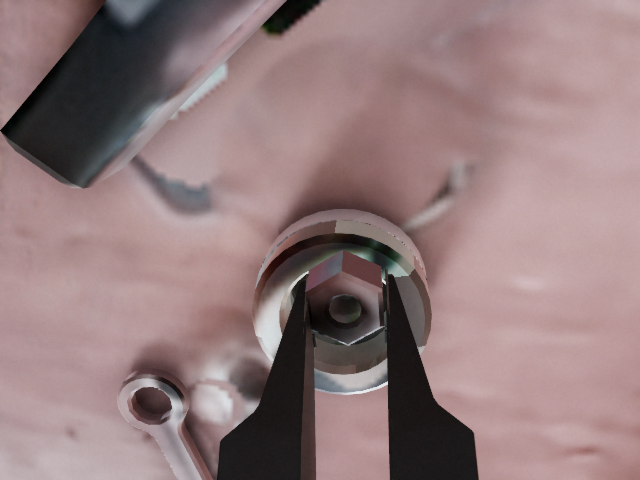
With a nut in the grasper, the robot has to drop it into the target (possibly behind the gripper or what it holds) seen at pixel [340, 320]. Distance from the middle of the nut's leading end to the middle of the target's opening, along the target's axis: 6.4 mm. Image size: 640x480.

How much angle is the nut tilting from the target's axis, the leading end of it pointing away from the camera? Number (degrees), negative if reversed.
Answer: -5
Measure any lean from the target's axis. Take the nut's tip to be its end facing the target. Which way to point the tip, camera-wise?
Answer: Away from the camera.
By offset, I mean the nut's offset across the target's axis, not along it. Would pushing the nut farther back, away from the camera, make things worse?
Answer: No
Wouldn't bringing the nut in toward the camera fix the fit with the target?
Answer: No
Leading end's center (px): (346, 284)
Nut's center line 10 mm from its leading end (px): (344, 311)
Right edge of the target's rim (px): (401, 329)
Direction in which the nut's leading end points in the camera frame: [0.06, -0.44, 0.90]
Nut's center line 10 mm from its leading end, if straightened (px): (343, 307)
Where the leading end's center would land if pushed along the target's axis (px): (348, 271)
